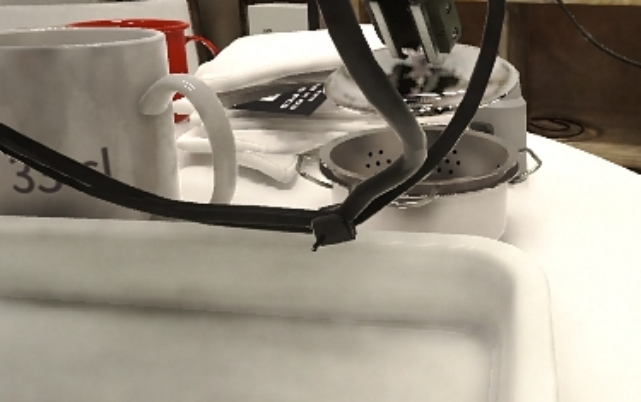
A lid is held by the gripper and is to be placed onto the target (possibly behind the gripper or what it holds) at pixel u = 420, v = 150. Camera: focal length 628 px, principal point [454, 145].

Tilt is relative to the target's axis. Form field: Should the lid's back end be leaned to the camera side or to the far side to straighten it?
The back end should be leaned 10° to the far side.
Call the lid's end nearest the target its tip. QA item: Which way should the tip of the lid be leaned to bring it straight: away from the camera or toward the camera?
The tip should be leaned 10° toward the camera.
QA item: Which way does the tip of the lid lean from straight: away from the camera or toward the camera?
The tip leans 10° away from the camera.
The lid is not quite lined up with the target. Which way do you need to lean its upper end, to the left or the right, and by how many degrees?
To the right, 4°
